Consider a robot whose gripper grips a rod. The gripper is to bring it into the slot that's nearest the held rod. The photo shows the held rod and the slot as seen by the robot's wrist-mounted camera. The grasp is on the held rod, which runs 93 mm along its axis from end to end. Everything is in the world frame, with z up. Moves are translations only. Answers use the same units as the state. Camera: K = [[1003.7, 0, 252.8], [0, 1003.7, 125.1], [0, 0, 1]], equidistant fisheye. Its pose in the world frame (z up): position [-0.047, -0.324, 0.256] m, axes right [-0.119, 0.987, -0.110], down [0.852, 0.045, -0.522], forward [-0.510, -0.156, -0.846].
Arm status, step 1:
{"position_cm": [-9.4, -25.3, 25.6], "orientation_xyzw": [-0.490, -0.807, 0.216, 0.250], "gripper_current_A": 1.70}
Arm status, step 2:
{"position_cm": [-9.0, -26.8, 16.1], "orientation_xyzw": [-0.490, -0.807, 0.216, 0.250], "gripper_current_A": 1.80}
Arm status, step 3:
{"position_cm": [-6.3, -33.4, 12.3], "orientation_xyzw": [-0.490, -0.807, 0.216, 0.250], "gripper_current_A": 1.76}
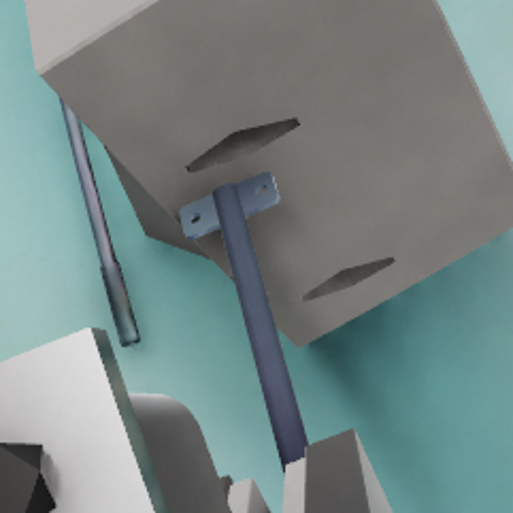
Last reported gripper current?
1.76 A
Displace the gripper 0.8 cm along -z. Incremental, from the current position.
[0.0, 0.0, -0.8]
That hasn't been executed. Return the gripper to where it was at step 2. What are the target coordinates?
[-9.0, -26.8, 16.1]
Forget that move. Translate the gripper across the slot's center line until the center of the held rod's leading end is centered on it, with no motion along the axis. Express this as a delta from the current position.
[-0.4, 0.4, 0.7]
